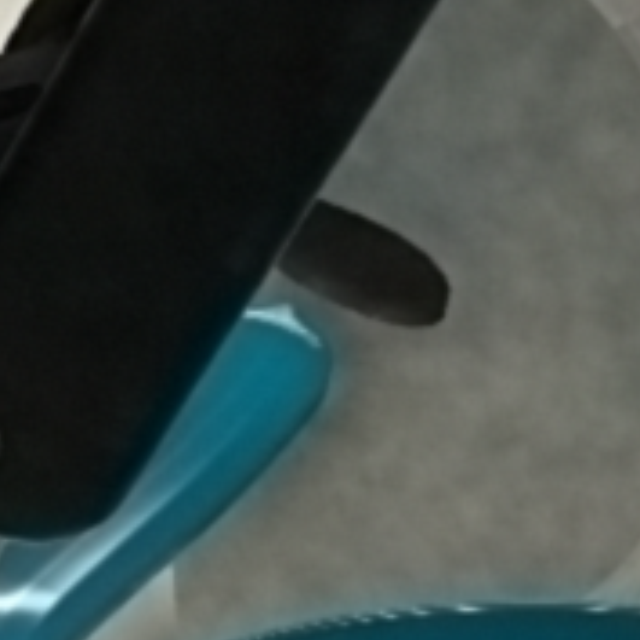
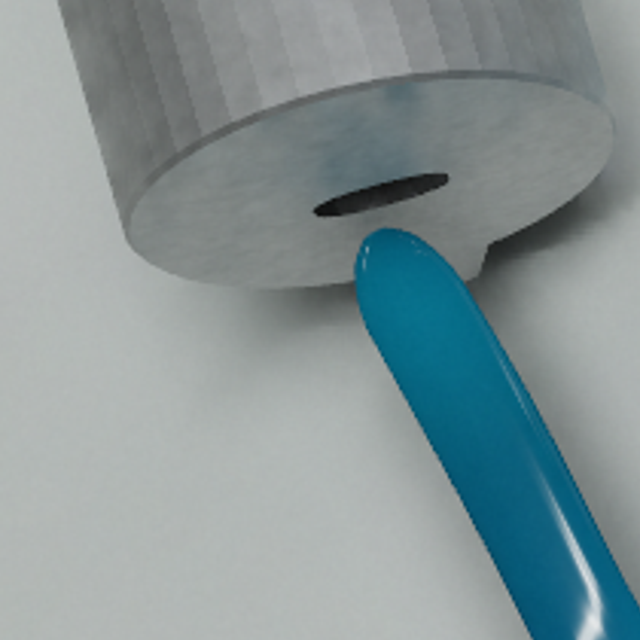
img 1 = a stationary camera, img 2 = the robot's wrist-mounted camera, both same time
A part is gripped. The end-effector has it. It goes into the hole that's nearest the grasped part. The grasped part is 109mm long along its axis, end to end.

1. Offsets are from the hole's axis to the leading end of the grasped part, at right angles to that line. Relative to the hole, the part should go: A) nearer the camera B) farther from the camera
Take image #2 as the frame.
A
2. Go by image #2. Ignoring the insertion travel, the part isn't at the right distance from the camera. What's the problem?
It's too far from the camera.
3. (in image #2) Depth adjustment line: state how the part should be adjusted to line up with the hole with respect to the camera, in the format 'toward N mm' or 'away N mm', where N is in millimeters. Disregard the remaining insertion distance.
toward 5 mm
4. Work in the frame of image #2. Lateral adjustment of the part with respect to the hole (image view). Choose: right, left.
Right
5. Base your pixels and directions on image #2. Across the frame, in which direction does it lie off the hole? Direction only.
left
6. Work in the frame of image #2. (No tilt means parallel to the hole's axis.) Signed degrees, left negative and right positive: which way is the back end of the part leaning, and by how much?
+11.6°
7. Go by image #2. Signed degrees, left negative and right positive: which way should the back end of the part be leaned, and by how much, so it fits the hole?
-11.6°
